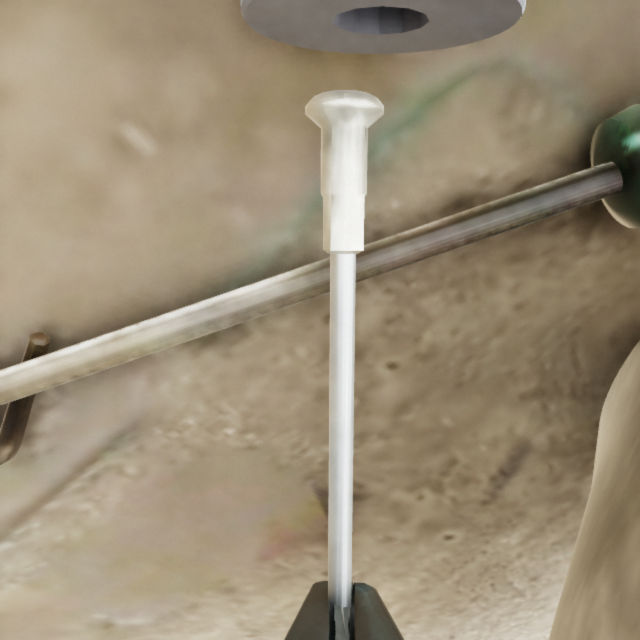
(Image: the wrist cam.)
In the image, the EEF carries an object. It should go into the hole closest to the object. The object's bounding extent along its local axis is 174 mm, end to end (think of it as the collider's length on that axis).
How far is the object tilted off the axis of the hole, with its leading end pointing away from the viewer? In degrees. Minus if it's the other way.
0.8
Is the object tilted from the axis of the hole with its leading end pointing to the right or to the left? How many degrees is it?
Left, 0.5°
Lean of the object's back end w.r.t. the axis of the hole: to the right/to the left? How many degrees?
Right, 0.5°
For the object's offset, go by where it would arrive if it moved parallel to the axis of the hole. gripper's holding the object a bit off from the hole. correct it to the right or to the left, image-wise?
to the right
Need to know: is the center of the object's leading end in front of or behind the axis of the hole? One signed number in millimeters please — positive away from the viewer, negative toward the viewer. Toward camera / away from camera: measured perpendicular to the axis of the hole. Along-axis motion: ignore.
3.1
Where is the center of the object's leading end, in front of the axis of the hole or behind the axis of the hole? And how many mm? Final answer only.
Behind, 3.1 mm
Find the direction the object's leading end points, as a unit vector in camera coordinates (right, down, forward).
[0.00, -0.99, -0.16]
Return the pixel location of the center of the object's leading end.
[344, 92]
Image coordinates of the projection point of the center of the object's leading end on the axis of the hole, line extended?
[378, 87]
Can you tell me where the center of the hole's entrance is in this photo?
[380, 21]
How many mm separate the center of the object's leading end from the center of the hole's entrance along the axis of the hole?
6.9 mm
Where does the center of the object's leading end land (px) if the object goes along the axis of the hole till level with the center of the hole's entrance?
[345, 29]
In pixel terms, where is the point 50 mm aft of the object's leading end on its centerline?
[340, 497]
